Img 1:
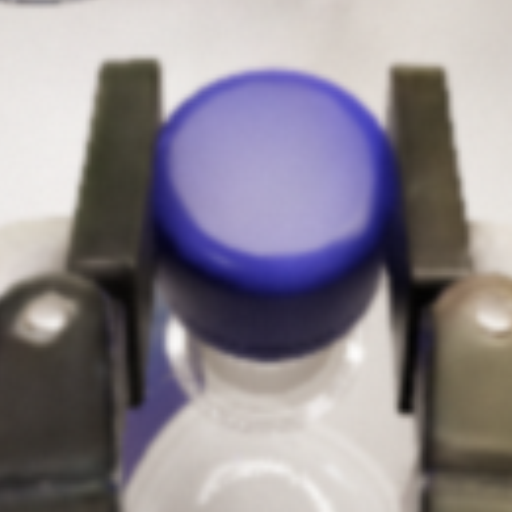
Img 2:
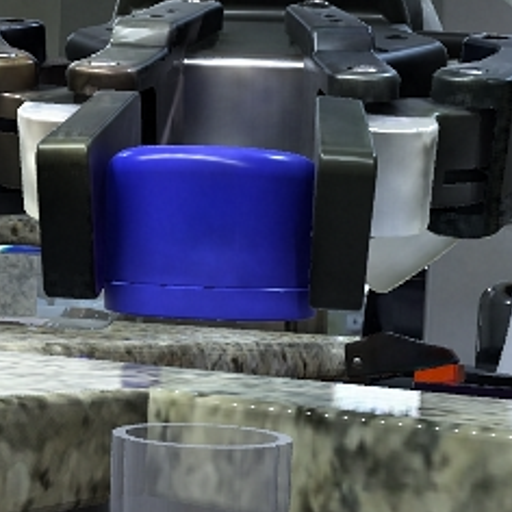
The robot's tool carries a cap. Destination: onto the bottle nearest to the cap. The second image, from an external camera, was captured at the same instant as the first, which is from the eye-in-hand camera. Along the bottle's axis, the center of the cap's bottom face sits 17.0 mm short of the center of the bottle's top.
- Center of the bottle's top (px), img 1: (268,279)
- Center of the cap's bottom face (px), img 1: (270,250)
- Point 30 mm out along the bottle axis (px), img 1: (270,185)
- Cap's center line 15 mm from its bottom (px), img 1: (272,193)
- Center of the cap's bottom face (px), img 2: (210,313)
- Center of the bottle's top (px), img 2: (202,434)
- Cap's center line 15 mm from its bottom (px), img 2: (213,206)
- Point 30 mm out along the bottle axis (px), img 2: (213,219)
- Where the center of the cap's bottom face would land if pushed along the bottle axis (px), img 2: (204,432)
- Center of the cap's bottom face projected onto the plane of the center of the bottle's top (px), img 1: (269,299)

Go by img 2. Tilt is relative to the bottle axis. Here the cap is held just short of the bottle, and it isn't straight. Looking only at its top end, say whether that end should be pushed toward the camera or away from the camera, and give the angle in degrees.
Away from the camera, 3°

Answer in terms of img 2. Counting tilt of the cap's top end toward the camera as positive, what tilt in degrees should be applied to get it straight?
-3°

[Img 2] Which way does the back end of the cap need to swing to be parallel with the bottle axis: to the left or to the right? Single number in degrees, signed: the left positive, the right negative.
-1

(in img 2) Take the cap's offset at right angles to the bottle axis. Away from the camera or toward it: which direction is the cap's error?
Away from the camera.

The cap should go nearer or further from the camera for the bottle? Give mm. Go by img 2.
Nearer, 3 mm.

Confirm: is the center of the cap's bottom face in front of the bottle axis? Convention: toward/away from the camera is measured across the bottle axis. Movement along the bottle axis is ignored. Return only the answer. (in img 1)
Yes

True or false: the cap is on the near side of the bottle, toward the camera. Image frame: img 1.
True
